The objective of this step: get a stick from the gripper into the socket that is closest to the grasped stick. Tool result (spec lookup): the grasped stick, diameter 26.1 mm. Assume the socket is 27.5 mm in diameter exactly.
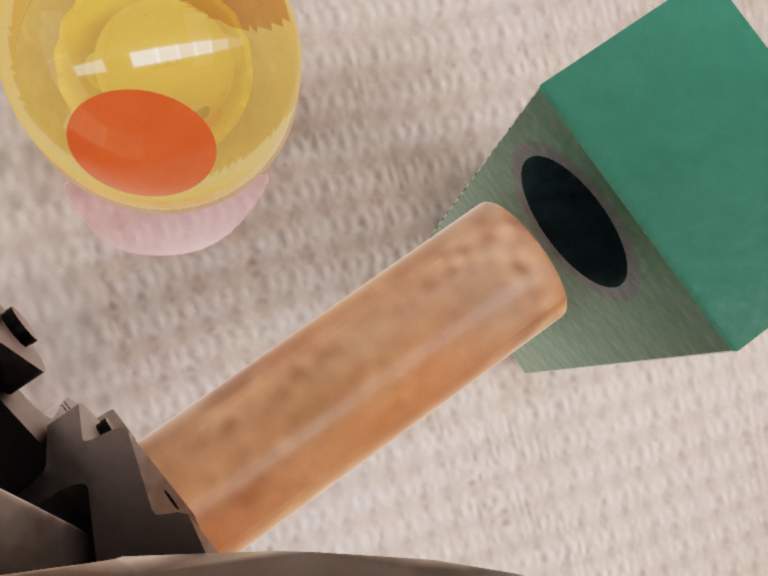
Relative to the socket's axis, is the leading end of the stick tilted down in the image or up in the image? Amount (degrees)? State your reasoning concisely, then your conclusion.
Leading end at (523, 257)
50 mm back along its center line: (304, 413)
If it were straight, that would be at (303, 412)
The difference has a component of 1.7 px down in the image
At about 5.58 px/mm, that's 1.7 / 5.58 = 0.3 mm
Its rear end leans asin(0.3 / 50) = 0° that way
Final answer: 0 degrees
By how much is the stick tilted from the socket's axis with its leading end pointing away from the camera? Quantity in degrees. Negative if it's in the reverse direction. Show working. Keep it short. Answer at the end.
If it were straight, the stick would be seen about 71° from end-on
It's seen about 73° from end-on
Its rear end leans 73 - 71 = 2° away from the camera, so its leading end points towards the camera
Final answer: -2
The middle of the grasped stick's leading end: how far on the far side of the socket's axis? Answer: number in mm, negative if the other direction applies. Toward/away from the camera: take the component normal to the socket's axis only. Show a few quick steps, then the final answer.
Leading end at (523, 257), socket at (571, 223)
Gap along the axis ≈ 7.3 mm
Pushed straight in, it lands at (553, 236)
Its miss has a component of 22.6 px away from the camera
Scale that way ≈ 2.09 px/mm
Offset = 22.6 / 2.09 = 10.8 mm
Final answer: +10.8
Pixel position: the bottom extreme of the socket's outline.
(618, 286)
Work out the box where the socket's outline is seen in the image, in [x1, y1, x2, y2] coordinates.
[521, 155, 627, 287]
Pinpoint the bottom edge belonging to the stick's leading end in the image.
(564, 314)
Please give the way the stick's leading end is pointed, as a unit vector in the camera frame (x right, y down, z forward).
[0.81, -0.57, 0.13]
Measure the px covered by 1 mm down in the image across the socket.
5.7
